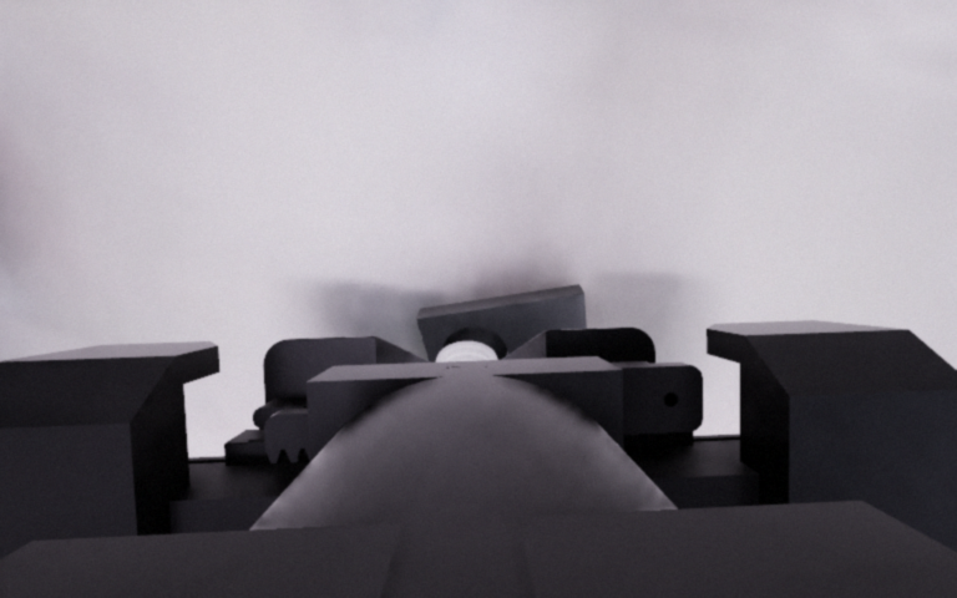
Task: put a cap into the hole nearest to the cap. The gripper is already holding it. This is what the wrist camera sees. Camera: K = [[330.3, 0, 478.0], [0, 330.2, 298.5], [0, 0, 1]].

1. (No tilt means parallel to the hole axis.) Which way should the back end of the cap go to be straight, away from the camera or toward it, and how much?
Toward the camera, 14 degrees.

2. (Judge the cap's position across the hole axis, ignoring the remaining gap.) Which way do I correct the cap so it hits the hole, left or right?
right

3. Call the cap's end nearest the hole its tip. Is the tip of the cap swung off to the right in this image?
No.

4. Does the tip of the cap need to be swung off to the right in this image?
Yes.

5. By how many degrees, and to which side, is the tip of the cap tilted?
6° to the left
